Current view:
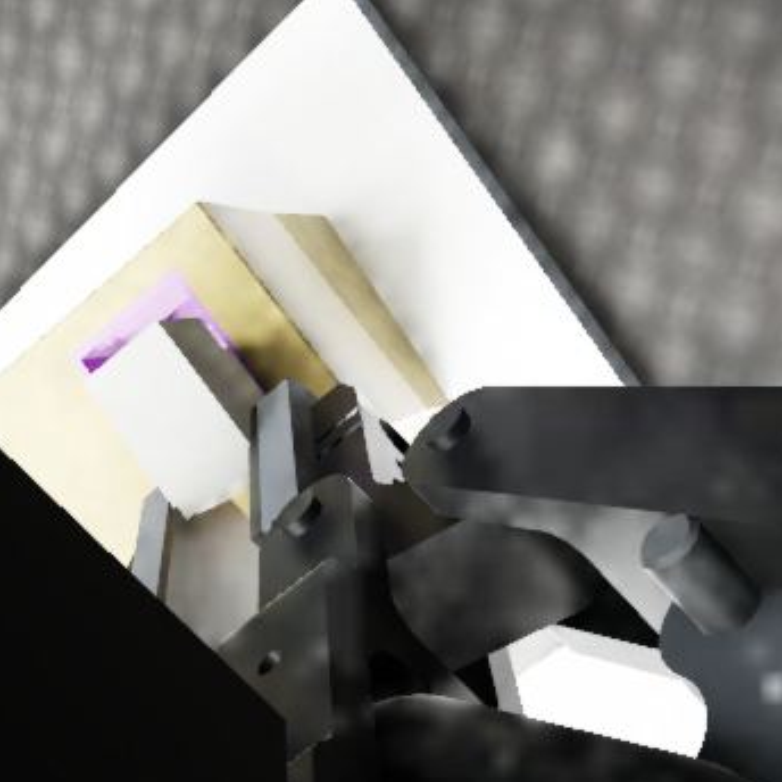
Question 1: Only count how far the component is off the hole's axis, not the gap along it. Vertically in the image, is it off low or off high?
Low
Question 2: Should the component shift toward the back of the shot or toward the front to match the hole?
Toward the back
